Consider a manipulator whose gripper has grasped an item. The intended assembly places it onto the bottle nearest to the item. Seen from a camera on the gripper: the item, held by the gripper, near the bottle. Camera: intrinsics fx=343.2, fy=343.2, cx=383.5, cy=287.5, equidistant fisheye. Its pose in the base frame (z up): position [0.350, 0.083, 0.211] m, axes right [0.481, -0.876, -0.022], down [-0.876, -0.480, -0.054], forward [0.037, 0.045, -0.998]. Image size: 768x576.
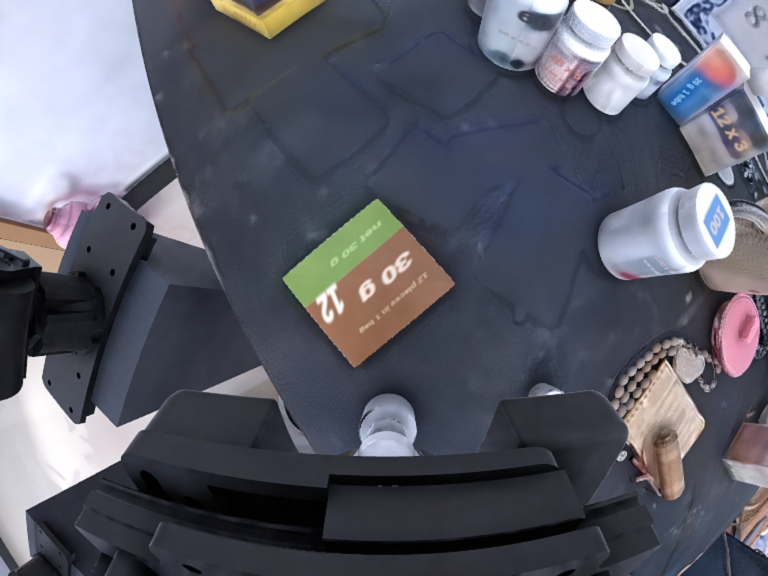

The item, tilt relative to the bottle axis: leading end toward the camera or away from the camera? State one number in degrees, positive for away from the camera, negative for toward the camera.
-2

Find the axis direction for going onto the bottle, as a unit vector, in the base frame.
[0.00, 0.00, -1.00]

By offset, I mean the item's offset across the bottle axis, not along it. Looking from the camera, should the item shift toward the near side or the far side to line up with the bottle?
Near side

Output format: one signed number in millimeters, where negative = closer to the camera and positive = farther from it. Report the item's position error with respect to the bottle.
2

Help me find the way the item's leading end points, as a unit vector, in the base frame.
[0.02, 0.02, -1.00]

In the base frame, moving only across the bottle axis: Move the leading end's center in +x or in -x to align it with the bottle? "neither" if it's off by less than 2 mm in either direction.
neither

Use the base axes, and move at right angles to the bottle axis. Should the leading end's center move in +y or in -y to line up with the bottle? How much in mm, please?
1 mm +y

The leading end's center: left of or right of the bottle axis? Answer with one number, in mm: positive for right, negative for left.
0

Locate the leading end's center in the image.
[386, 455]

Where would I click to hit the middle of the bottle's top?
[387, 441]

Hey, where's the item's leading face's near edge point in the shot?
[387, 430]

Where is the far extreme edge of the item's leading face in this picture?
[385, 479]

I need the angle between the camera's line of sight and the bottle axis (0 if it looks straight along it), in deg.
23

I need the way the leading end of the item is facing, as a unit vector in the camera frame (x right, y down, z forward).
[0.01, 0.03, 1.00]

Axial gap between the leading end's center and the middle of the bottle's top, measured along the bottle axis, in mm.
13 mm

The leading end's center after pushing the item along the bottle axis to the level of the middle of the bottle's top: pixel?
[387, 444]

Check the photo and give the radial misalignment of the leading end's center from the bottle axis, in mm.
2
